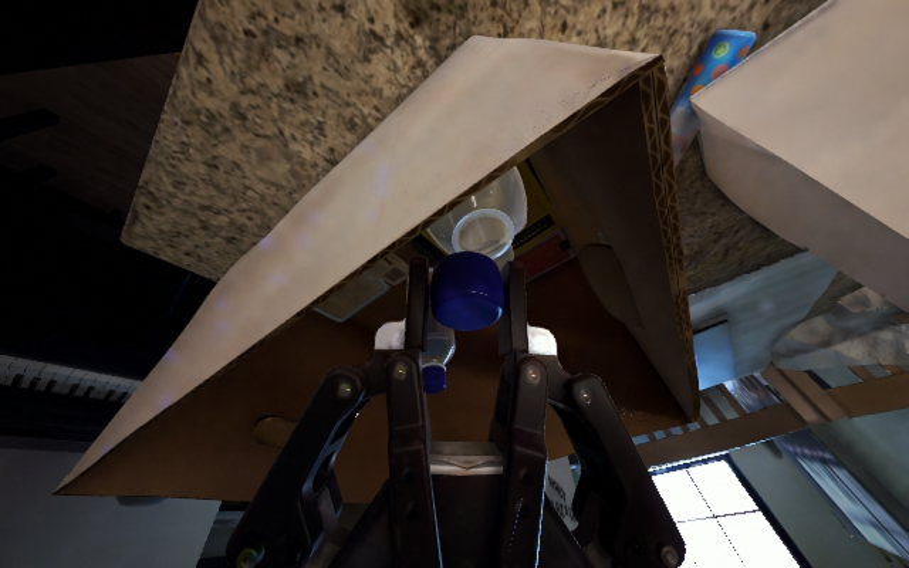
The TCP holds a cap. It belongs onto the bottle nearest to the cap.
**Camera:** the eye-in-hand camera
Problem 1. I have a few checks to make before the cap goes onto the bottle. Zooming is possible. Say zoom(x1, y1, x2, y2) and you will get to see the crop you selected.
zoom(390, 190, 560, 360)
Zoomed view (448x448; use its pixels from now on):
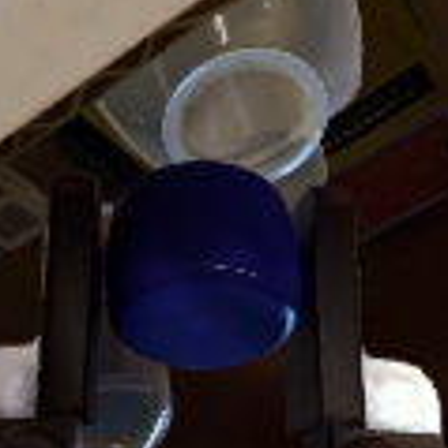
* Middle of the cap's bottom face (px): [199, 219]
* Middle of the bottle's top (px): [265, 183]
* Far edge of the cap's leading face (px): [218, 270]
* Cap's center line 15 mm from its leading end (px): [202, 291]
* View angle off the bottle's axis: 42°
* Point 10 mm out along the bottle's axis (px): [277, 221]
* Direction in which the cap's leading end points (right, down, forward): [0.00, -0.78, 0.62]
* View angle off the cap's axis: 50°
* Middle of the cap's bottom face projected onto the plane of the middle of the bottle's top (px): [193, 192]
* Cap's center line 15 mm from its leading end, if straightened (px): [213, 283]
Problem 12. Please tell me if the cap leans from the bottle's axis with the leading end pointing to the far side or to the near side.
Near side
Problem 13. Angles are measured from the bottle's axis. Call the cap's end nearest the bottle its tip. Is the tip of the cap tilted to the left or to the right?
The tip is tilted to the right.
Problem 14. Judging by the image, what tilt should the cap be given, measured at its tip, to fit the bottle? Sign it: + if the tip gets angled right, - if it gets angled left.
-8°
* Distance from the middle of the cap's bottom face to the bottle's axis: 13.0 mm
